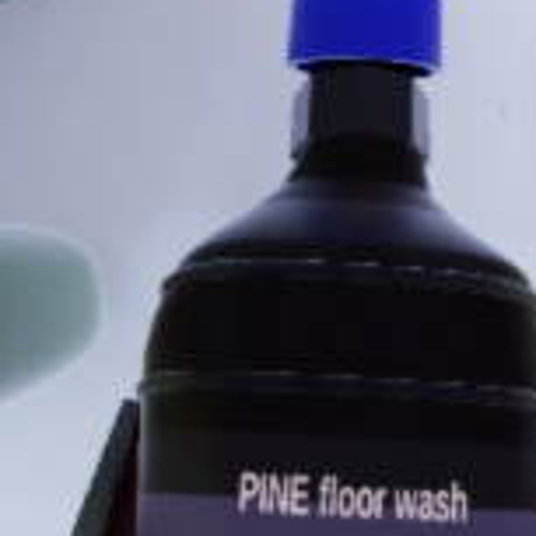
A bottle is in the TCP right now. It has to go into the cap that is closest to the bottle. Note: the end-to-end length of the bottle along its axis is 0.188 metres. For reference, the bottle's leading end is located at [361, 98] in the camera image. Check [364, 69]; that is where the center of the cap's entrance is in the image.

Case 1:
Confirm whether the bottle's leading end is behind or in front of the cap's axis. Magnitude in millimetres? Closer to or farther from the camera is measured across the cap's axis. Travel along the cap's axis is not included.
Can't tell exactly from this view: probably between 22.0 mm in front and 1.0 mm in front. A closer look or another angle would help.
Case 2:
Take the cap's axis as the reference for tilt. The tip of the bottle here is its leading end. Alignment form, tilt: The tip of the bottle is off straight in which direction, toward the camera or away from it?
The tip is off straight by 23° away from the camera.
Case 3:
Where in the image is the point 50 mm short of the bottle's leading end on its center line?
[351, 342]
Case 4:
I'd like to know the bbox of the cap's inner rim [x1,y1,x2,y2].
[295, 58, 432, 79]
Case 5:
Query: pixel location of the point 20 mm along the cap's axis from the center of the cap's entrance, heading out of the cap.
[360, 165]
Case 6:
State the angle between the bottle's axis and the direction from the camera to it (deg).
61°
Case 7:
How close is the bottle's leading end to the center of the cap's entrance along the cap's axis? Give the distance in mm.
6.7 mm
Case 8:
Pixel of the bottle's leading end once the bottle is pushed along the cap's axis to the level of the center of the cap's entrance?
[362, 65]
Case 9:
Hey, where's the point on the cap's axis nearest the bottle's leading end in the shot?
[362, 101]
